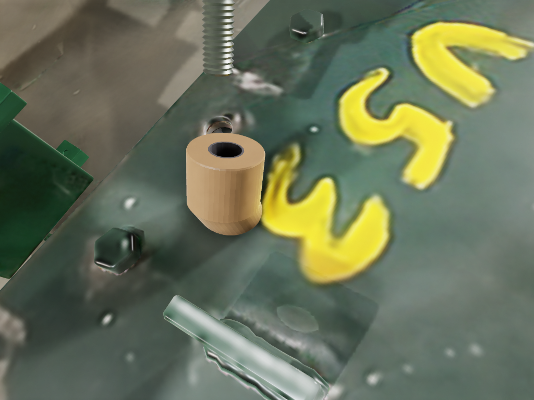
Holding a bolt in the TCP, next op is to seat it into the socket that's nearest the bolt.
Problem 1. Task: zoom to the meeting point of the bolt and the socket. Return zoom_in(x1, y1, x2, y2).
zoom_in(100, 10, 320, 230)
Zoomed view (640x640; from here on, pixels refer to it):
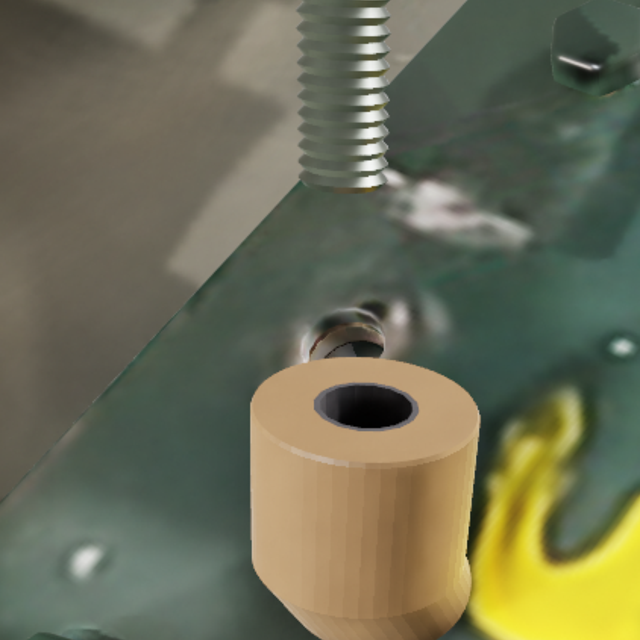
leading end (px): x=343, y=185
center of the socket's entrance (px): x=366, y=406
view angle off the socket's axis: 62.4°
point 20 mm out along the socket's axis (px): x=374, y=244
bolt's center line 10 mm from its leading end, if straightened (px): x=346, y=85
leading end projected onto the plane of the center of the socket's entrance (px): x=335, y=415
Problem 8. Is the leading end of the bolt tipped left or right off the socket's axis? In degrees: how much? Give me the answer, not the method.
1.8° right
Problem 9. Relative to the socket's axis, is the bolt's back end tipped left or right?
left
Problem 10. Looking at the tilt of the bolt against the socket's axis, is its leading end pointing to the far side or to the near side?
near side
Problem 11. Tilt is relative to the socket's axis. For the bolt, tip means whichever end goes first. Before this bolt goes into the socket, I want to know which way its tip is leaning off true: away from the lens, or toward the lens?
Toward the lens
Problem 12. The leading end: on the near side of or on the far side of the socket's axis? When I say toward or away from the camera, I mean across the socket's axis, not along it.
near side
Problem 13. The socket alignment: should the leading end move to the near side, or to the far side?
far side
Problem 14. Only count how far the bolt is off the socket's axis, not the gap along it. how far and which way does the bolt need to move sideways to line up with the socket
3.6 mm right
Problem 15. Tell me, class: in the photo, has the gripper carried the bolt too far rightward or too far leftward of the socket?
It has carried it too far leftward.
